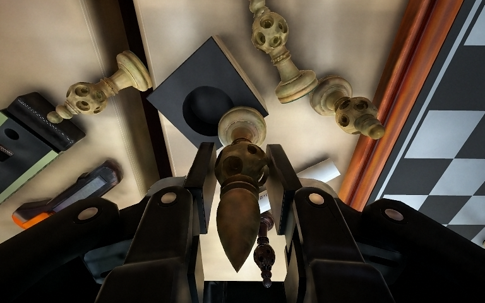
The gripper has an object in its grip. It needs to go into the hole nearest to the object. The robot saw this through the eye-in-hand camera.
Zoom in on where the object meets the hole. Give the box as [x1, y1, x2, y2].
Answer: [90, 0, 380, 290]
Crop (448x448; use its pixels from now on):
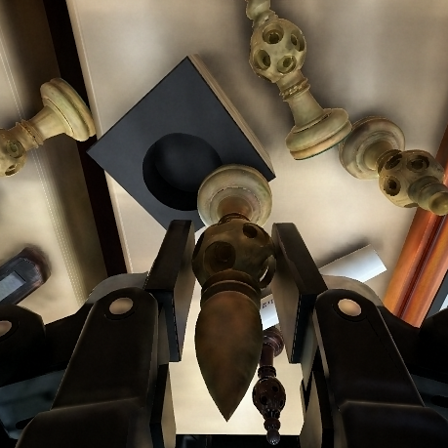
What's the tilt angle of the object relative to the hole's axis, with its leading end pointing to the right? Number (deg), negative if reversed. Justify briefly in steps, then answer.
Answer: Leading end at x=234, y=197
50 mm back along its center line: x=234, y=272
If it were straight, that would be at x=233, y=272
The difference has a component of 0.5 px to the right
At about 3.52 px/mm, that's 0.5 / 3.52 = 0.1 mm
Its rear end leans asin(0.1 / 50) = 0° that way
So: 0
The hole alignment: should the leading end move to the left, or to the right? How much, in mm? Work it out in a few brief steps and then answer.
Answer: Leading end at x=234, y=197, hole at x=183, y=174
Gap along the axis ≈ 1.2 mm
Pushed straight in, it lands at x=234, y=196
Its miss has a component of 54.3 px to the right
Scale that way ≈ 2.41 px/mm
Offset = 54.3 / 2.41 = 22.5 mm
So: 22.5 mm left
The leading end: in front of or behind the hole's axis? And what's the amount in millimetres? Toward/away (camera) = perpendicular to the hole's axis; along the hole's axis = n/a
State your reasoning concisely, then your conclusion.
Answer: Leading end at x=234, y=197, hole at x=183, y=174
Gap along the axis ≈ 1.2 mm
Pushed straight in, it lands at x=234, y=196
Its miss has a component of 11.3 px away from the viewer
Scale that way ≈ 2.23 px/mm
Offset = 11.3 / 2.23 = 5.1 mm
So: 5.1 mm behind
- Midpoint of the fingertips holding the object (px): x=232, y=245
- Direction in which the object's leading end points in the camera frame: [0.00, -0.53, 0.85]
